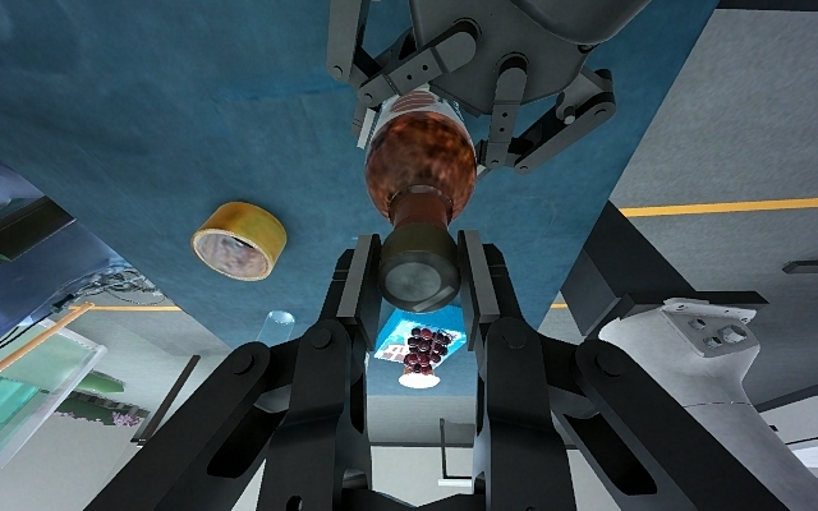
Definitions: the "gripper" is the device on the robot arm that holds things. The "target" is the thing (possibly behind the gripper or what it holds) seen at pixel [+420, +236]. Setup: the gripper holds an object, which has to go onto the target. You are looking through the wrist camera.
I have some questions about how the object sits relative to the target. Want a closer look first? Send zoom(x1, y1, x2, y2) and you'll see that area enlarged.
zoom(350, 170, 520, 340)
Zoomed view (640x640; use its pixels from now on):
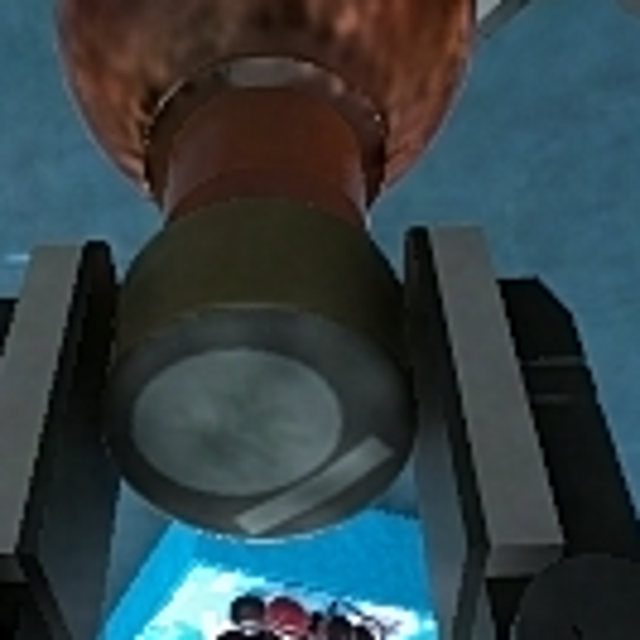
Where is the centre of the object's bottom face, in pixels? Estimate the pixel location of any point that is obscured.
[260, 324]
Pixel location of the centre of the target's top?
[264, 252]
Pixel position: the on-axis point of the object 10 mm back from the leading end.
[259, 383]
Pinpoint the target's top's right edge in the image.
[371, 251]
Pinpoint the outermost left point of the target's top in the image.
[159, 253]
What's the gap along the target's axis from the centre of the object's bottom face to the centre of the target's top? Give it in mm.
14.7 mm
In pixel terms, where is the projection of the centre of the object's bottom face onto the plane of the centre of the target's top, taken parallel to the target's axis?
[260, 235]
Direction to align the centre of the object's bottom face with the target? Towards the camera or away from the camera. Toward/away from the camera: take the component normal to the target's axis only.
away
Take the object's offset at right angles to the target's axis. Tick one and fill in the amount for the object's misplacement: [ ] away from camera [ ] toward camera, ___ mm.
Toward camera, 2.5 mm
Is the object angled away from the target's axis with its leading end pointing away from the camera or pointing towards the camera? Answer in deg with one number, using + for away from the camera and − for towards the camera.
+10
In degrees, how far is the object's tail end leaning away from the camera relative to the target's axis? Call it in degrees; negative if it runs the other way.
-10
